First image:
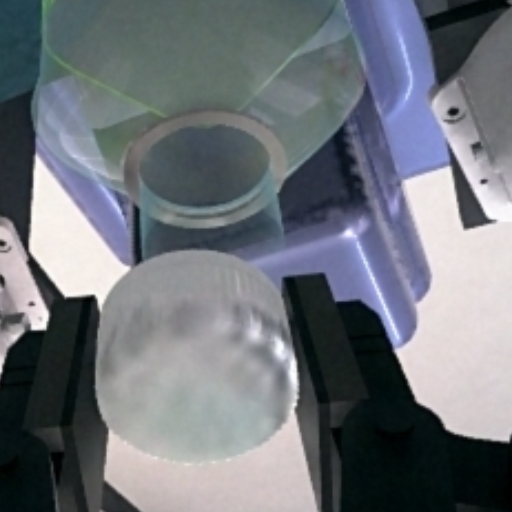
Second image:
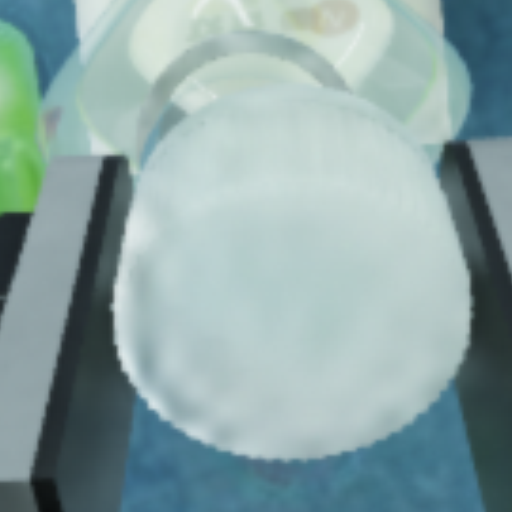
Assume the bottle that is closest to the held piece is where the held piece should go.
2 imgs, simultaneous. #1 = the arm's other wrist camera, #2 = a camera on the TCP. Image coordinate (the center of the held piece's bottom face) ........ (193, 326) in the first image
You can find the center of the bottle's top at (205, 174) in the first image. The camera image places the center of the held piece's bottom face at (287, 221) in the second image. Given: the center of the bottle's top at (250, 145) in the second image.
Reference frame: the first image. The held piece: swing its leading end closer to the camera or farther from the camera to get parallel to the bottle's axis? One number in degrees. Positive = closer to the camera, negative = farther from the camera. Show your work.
If it were straight, the held piece would be seen about 55° from end-on
It's seen about 39° from end-on
Its rear end leans 55 - 39 = 16° closer to the camera, so its leading end points farther from the camera
So: 16

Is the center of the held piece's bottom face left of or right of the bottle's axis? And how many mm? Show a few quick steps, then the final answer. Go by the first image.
Leading end at (193, 326), bottle at (205, 174)
Gap along the axis ≈ 35.1 mm
Pushed straight on, it lands at (181, 178)
Its miss has a component of 24.4 px left
Scale that way ≈ 5.14 px/mm
Offset = 24.4 / 5.14 = 4.7 mm
So: left, 4.7 mm

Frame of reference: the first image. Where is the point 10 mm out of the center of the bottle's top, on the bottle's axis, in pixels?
(209, 212)

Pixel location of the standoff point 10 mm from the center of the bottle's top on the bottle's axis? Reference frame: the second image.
(248, 164)

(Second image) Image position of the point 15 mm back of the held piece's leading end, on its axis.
(293, 316)

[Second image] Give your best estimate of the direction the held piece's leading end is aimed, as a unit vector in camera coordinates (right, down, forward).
[-0.03, -0.43, 0.90]

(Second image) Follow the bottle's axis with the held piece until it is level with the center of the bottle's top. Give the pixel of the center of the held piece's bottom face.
(284, 141)

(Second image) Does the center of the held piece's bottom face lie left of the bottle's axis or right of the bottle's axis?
right

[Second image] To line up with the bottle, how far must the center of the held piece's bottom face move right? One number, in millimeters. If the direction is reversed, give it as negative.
-4.7
